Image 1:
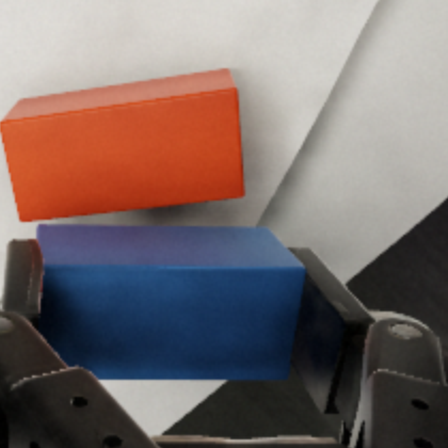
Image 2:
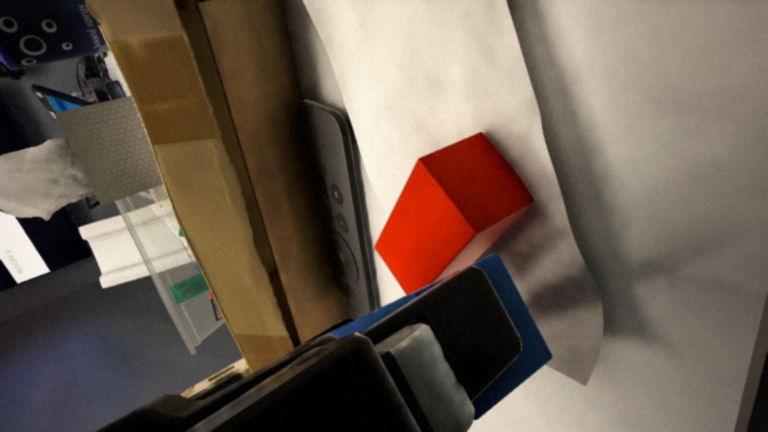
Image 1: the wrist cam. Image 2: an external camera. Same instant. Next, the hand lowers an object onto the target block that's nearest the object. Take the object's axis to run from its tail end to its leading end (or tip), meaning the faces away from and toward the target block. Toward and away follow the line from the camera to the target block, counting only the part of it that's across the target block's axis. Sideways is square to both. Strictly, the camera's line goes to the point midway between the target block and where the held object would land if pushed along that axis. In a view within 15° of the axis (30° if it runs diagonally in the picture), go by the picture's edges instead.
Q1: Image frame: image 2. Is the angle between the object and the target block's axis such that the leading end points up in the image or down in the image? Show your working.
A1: Leading end at (455, 325)
10 mm back along its center line: (431, 339)
If it were straight, that would be at (429, 342)
The difference has a component of 2.7 px up in the image
At about 3.64 px/mm, that's 2.7 / 3.64 = 0.7 mm
Its tail end leans asin(0.7 / 10) = 4° that way, so its leading end points down in the image
Answer: down
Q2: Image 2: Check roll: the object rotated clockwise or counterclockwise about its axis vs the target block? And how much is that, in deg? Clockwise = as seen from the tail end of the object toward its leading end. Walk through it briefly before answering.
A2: Across its leading end, its midline runs from (433, 282) to (477, 370)
Matched to the target block, that would run from (429, 285) to (482, 368)
So it's rolled about 11° clockwise
Answer: clockwise, 11 degrees
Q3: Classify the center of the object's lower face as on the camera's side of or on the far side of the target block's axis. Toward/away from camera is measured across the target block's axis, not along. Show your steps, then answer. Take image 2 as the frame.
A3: Image 2: leading end at (455, 325), target block at (414, 241)
Image 1: leading end at (149, 276), target block at (121, 160)
Let g be the gap along the axis, d the offset away from image 2's camera, and s the offset downward in image 2
s ≈ 28.6 mm
In image 2 it looks 1.3 mm out along the axis: 0.87 g + 0.48 d - 0.06 s = 1.3
In image 1 it looks 13.1 mm across the axis (right is positive): -0.98 d + 0.19 s = 13.1
Solving: g = 7.8 mm, d = -7.8 mm
Answer: camera's side
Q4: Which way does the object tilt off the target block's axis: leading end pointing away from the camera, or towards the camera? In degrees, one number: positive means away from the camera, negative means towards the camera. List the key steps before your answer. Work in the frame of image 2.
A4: Leading end at (455, 325)
10 mm back along its center line: (431, 339)
If it were straight, that would be at (429, 342)
The difference has a component of 2.4 px towards the camera
At about 1.48 px/mm, that's 2.4 / 1.48 = 1.6 mm
Its tail end leans asin(1.6 / 10) = 9° that way, so its leading end points away from the camera
Answer: 9
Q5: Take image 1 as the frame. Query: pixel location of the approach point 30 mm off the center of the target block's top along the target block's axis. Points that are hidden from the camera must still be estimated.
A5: (112, 203)
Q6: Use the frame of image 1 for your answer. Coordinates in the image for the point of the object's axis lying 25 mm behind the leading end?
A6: (164, 318)
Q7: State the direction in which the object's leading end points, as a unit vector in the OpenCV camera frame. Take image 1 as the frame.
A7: [-0.03, -0.38, 0.92]
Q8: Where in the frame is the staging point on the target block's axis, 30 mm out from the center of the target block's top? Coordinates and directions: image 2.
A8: (338, 283)
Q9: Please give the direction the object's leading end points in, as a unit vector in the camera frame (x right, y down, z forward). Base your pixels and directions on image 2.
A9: [0.77, -0.26, 0.58]
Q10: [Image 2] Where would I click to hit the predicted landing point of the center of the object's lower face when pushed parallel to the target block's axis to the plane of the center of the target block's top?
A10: (472, 312)
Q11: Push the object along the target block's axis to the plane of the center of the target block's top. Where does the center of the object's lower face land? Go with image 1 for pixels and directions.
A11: (150, 263)
